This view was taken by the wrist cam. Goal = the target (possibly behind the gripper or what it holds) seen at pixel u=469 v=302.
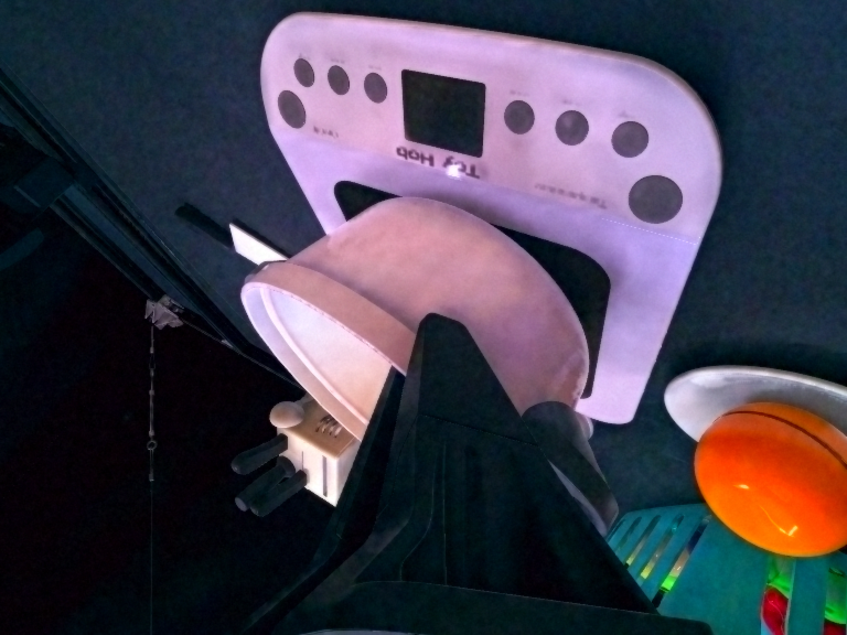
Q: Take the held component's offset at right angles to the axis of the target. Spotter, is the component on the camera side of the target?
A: Yes
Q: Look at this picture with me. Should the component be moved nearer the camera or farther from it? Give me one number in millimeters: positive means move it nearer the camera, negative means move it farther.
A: -26.5 mm
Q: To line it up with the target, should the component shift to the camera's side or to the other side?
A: the other side
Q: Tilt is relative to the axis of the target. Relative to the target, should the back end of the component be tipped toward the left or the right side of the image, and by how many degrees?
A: Toward the right side, 8 degrees
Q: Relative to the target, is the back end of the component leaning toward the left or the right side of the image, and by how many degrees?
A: Toward the left side, 8 degrees
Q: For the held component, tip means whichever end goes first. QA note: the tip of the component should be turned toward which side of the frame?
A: Left
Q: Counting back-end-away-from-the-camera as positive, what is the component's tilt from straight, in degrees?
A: -2 degrees
